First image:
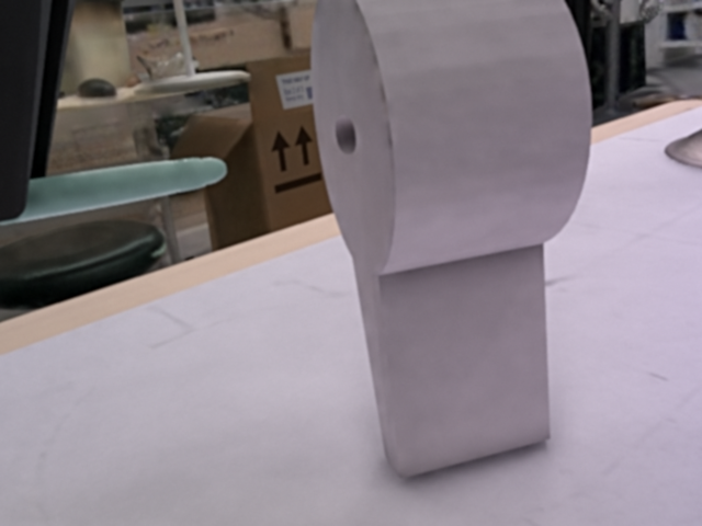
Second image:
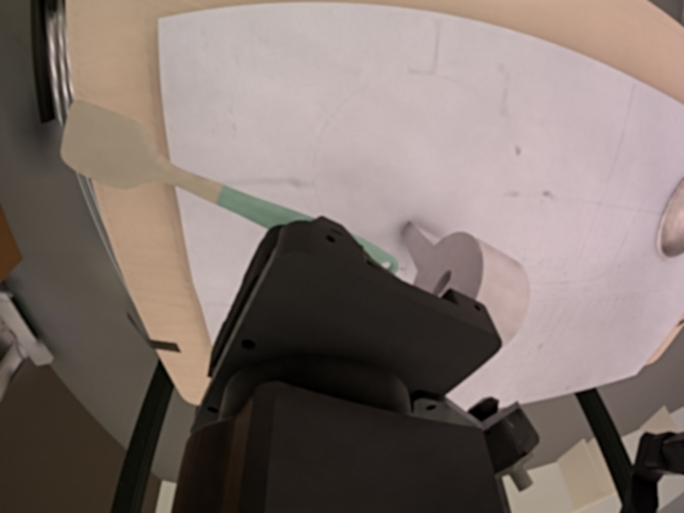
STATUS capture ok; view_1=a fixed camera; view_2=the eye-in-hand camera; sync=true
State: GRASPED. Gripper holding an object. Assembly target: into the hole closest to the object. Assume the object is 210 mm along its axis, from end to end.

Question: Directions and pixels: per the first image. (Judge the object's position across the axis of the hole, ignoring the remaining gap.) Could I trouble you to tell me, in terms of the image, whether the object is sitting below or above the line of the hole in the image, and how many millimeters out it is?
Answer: Below, 3 mm
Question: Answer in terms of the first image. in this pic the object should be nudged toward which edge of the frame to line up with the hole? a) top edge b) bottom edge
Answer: a
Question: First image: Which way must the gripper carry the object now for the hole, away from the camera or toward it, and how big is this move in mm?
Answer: Away from the camera, 4 mm.
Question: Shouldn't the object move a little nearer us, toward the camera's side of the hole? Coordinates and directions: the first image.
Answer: No
